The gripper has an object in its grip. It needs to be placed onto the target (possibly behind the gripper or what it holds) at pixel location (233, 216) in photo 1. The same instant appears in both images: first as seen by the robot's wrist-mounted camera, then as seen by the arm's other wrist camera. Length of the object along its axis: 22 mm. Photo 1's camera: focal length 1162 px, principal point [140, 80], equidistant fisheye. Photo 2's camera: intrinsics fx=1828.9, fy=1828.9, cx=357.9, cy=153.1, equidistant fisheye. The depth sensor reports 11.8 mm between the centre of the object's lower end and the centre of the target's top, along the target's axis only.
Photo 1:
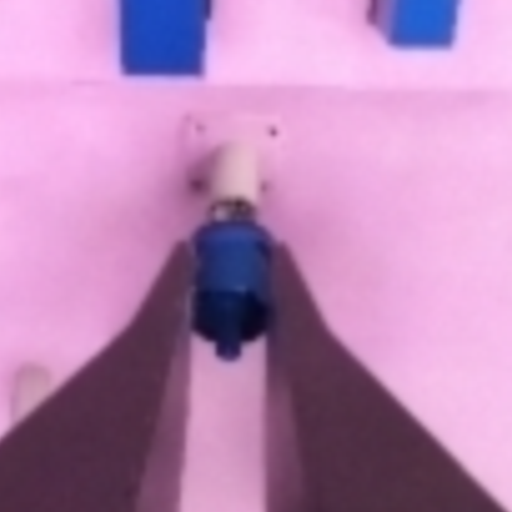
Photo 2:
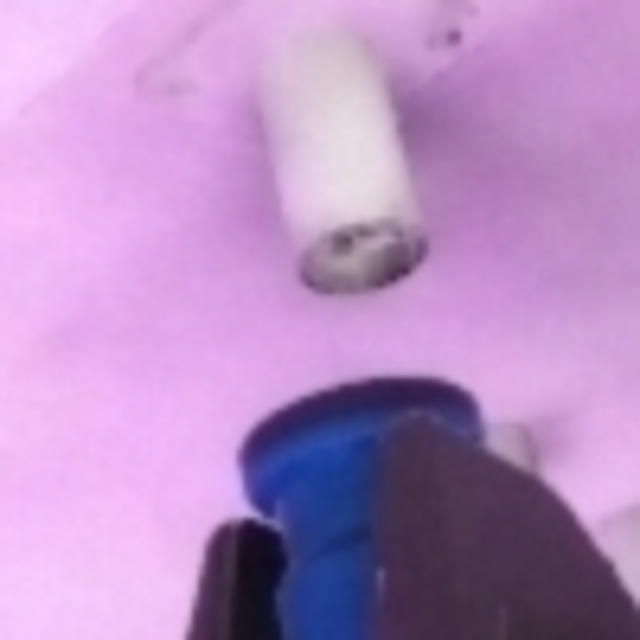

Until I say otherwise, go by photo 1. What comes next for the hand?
Move the object 4.0 mm away from the viewer. Then push it straight on.

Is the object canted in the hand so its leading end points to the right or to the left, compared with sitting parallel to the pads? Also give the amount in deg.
0 degrees
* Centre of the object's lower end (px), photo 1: [231, 248]
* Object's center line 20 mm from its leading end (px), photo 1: [228, 345]
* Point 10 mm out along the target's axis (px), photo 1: [232, 258]
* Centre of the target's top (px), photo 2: [363, 263]
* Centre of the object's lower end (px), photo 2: [357, 428]
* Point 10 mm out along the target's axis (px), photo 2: [400, 408]
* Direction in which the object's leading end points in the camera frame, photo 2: [-0.21, -0.84, 0.50]
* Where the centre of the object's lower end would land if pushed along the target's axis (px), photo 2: [315, 252]
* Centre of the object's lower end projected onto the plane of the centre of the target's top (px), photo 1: [232, 198]
